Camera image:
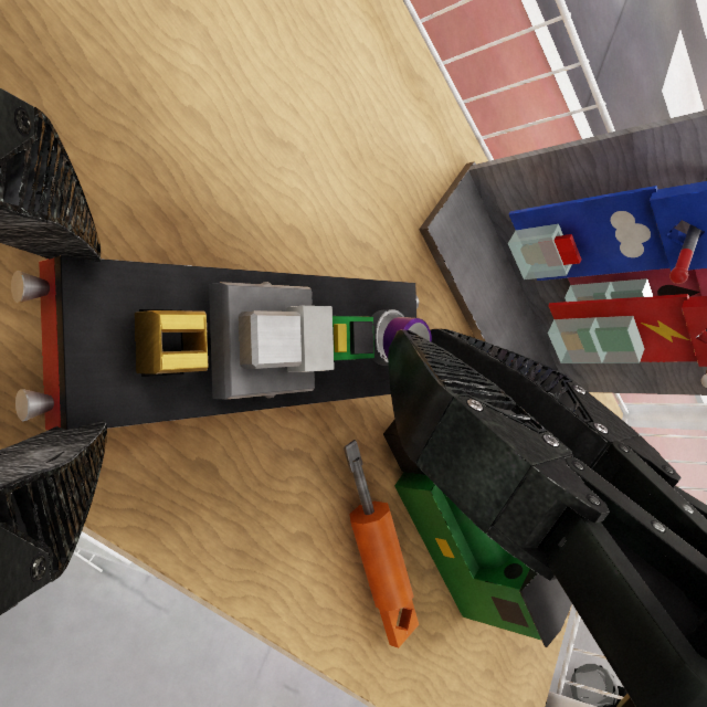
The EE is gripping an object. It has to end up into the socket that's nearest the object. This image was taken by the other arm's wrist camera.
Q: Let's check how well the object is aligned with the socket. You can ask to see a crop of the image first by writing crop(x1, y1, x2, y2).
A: crop(320, 300, 440, 420)
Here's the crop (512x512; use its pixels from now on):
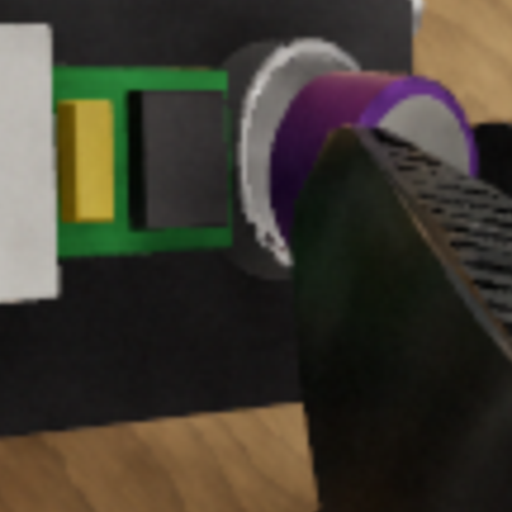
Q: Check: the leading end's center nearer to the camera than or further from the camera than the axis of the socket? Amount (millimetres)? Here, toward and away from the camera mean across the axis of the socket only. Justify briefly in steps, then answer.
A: Leading end at (331, 170), socket at (316, 158)
Gap along the axis ≈ 11.5 mm
Pushed straight in, it lands at (234, 173)
Its miss has a component of 82.4 px nearer to the camera
Scale that way ≈ 6.77 px/mm
Offset = 82.4 / 6.77 = 12.2 mm
So: 12.2 mm nearer
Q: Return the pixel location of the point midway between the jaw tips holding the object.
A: (389, 165)
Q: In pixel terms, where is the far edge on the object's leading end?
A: (396, 168)
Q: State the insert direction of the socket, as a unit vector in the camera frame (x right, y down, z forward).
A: [-0.74, 0.01, 0.67]
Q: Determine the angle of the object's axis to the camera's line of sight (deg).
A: 49
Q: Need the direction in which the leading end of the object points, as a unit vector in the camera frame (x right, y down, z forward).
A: [-0.70, -0.09, 0.70]
